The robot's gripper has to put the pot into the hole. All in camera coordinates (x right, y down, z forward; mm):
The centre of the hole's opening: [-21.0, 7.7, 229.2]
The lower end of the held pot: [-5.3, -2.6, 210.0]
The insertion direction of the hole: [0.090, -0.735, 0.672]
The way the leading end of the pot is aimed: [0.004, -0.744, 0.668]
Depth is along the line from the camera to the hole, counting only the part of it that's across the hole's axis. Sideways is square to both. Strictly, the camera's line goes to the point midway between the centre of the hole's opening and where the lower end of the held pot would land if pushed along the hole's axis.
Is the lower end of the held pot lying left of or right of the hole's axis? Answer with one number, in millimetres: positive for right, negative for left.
12.6

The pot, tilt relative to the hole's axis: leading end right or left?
Left

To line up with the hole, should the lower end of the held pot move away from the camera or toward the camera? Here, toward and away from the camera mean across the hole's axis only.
Away
